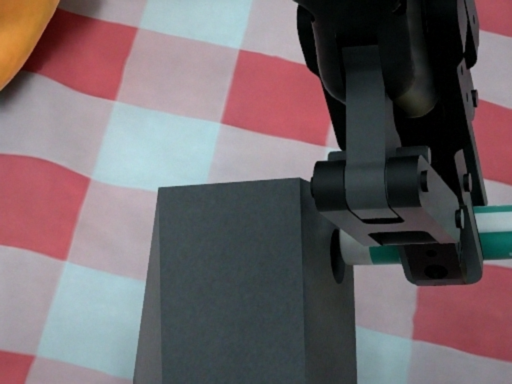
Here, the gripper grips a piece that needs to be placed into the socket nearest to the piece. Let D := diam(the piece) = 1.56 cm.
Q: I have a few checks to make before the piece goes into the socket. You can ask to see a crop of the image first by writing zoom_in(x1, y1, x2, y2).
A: zoom_in(292, 120, 512, 340)
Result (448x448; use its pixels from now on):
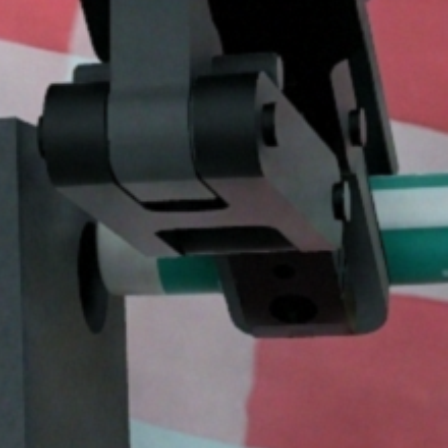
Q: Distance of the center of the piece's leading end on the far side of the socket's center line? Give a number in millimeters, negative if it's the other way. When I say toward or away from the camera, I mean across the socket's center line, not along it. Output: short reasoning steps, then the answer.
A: Leading end at (105, 245), socket at (93, 277)
Gap along the axis ≈ 2.2 mm
Pushed straight in, it lands at (90, 245)
Its miss has a component of 0.5 px towards the camera
Scale that way ≈ 1.79 px/mm
Offset = 0.5 / 1.79 = 0.3 mm
=> -0.3
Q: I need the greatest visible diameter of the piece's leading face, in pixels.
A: 101 px
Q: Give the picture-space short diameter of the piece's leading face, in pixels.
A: 23 px
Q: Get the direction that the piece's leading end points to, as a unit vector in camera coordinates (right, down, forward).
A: [-0.96, 0.06, 0.28]
